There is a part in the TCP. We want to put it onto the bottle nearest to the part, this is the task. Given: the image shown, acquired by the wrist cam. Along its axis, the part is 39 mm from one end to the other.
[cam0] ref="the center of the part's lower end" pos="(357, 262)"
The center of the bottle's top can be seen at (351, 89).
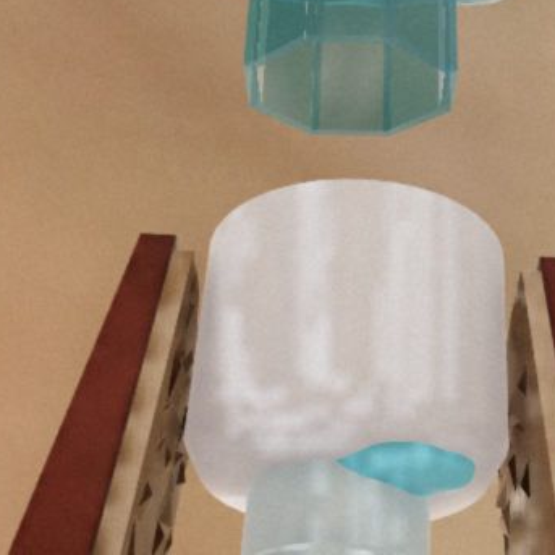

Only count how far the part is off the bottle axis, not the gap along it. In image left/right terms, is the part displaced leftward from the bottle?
No
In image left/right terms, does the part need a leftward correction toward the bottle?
Yes
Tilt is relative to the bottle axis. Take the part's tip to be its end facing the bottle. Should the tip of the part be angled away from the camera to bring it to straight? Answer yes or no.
no
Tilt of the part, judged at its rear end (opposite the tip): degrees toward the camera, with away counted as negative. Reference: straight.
10°
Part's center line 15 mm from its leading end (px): (350, 397)
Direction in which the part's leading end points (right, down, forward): [0.00, -0.75, 0.66]
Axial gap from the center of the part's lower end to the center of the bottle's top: 21.0 mm
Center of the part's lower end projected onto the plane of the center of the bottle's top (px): (361, 88)
